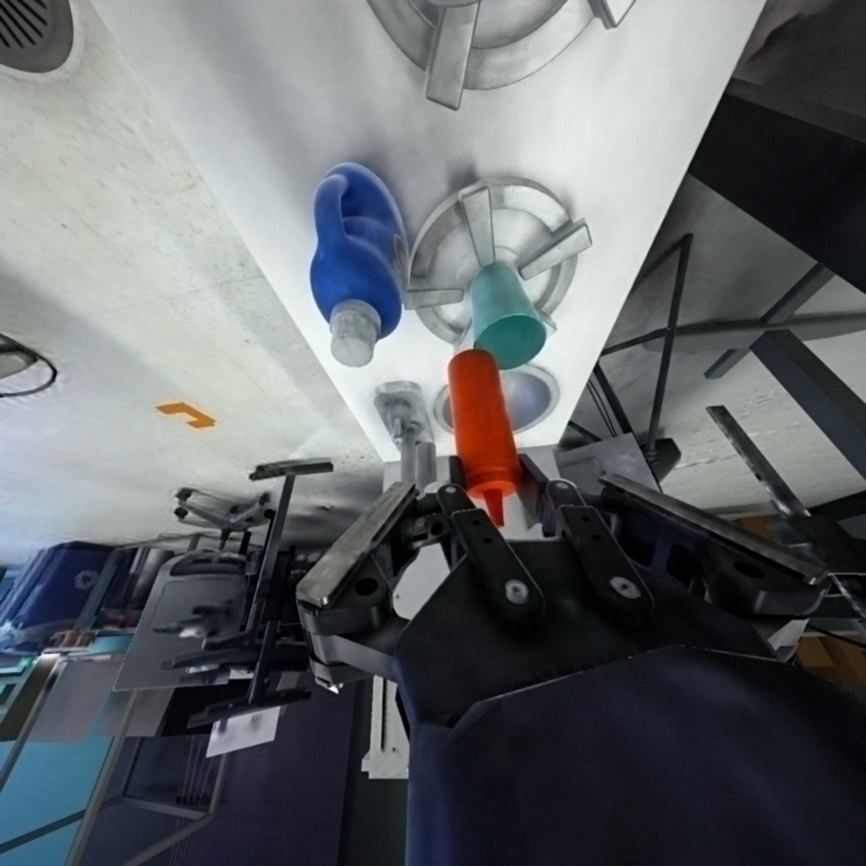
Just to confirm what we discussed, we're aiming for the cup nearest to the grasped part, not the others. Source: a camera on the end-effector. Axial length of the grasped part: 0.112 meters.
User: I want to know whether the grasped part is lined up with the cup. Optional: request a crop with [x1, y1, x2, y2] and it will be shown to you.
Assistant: [300, 260, 610, 570]
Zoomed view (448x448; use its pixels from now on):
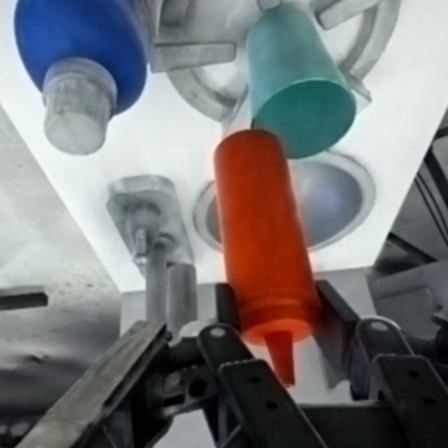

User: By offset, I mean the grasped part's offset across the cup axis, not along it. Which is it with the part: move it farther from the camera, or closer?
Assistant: Move it closer to the camera, 6.2 mm.

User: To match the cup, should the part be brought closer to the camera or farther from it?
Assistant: Closer

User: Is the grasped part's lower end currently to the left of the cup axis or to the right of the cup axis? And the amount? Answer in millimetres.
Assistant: 27.9 mm left
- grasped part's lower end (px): (248, 155)
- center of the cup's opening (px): (302, 123)
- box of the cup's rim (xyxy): [252, 80, 354, 158]
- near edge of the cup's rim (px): (297, 82)
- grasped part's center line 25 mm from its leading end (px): (254, 194)
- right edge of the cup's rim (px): (354, 109)
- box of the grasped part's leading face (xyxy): [212, 127, 284, 179]
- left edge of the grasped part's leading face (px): (213, 164)
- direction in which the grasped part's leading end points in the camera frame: [-0.05, -0.84, 0.54]
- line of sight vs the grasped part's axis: 45°
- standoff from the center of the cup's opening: 5.3 mm
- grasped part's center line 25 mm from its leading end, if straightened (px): (254, 195)
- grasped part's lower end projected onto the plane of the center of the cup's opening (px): (246, 147)
